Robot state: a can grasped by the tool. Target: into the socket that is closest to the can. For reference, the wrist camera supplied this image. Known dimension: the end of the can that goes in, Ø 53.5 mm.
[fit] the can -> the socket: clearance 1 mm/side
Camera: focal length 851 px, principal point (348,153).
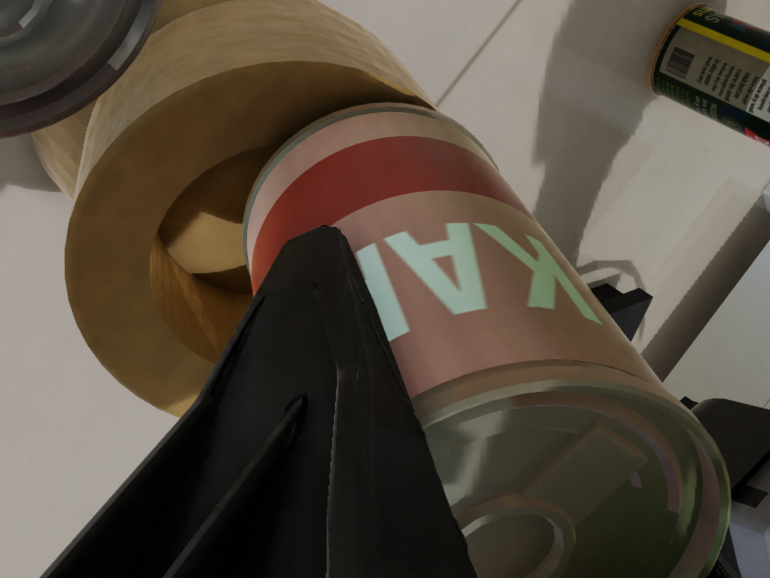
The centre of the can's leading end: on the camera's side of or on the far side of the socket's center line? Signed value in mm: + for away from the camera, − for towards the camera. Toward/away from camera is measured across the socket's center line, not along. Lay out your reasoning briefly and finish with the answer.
Leading end at (375,226), socket at (288,266)
Gap along the axis ≈ 3.1 mm
Pushed straight in, it lands at (372,218)
Its miss has a component of 15.8 px towards the camera
Scale that way ≈ 4.15 px/mm
Offset = 15.8 / 4.15 = 3.8 mm
Answer: -3.8
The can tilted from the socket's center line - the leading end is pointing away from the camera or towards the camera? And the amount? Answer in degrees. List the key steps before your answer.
If it were straight, the can would be seen about 32° from end-on
It's seen about 32° from end-on
Its rear end leans 32 - 32 = 0°
Answer: 0 deg
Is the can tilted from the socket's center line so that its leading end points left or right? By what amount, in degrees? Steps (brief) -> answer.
Leading end at (375,226)
50 mm back along its center line: (444,390)
If it were straight, that would be at (452,390)
The difference has a component of 7.3 px left
At about 6.7 px/mm, that's 7.3 / 6.7 = 1.1 mm
Its rear end leans asin(1.1 / 50) = 1° that way, so its leading end points right
Answer: Right, 1 deg
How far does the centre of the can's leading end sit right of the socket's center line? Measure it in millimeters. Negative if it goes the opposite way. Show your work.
Leading end at (375,226), socket at (288,266)
Gap along the axis ≈ 3.1 mm
Pushed straight in, it lands at (372,218)
Its miss has a component of 95.1 px right
Scale that way ≈ 4.89 px/mm
Offset = 95.1 / 4.89 = 19.4 mm
Answer: 19.4
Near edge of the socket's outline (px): (243,151)
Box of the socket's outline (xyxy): [150, 142, 419, 375]
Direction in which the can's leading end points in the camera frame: [-0.18, -0.41, 0.89]
